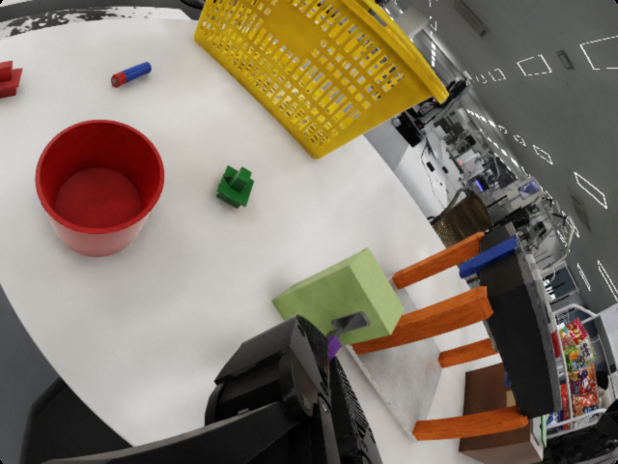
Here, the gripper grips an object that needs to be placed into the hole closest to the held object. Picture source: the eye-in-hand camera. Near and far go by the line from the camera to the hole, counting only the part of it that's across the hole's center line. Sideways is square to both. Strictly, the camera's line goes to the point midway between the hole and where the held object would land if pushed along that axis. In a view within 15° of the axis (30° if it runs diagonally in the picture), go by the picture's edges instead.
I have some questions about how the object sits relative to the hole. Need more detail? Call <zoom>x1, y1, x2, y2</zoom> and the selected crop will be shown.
<zoom>300, 290, 400, 390</zoom>
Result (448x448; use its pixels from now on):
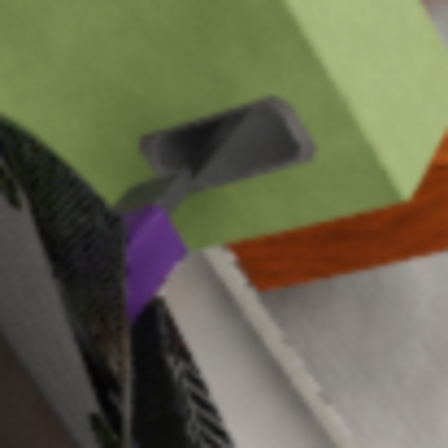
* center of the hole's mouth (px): [223, 149]
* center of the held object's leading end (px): [171, 175]
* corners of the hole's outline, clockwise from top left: [146, 140], [273, 102], [306, 156], [179, 190]
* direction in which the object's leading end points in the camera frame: [0.52, -0.24, 0.82]
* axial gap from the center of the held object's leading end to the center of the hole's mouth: 2.3 mm
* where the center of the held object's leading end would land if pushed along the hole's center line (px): [178, 166]
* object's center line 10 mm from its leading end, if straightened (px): [138, 214]
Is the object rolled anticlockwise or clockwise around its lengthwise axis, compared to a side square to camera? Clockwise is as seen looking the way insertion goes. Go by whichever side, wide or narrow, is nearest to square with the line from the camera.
clockwise
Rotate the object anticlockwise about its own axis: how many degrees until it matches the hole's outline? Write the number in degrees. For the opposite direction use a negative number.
-0.7
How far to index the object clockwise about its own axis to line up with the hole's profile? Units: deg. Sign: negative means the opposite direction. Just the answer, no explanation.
0.7
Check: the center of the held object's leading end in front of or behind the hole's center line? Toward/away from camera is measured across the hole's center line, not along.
behind
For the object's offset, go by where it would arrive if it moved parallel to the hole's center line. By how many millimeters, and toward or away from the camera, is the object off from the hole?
8.9 mm away from the camera.
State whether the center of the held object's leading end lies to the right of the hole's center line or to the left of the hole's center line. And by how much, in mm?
3.5 mm left
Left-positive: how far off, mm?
3.5 mm
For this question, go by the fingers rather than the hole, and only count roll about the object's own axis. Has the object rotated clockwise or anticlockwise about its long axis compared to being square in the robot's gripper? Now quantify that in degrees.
0.8° anticlockwise
